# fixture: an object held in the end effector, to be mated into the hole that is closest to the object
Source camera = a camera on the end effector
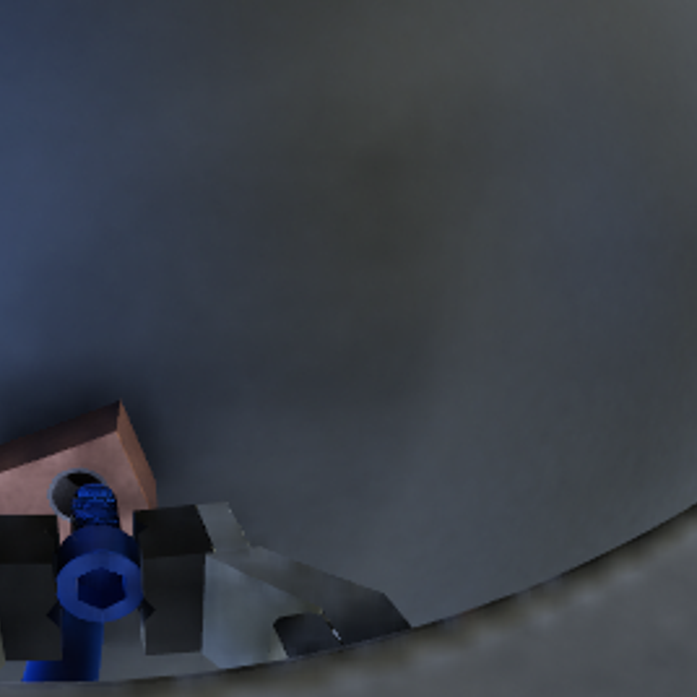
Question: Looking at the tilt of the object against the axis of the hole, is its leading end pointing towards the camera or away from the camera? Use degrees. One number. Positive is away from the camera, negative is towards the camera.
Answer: -3
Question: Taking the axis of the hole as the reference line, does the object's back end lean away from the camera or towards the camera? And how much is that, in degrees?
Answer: away, 3 deg
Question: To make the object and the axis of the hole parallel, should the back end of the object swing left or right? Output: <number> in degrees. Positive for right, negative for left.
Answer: -6
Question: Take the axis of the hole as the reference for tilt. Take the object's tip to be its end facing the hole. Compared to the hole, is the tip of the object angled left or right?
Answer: Left.
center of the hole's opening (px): x=79, y=496
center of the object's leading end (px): x=93, y=501
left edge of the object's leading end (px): x=71, y=497
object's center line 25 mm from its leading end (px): x=96, y=577
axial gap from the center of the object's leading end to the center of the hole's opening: 2.3 mm
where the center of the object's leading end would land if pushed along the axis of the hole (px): x=94, y=496
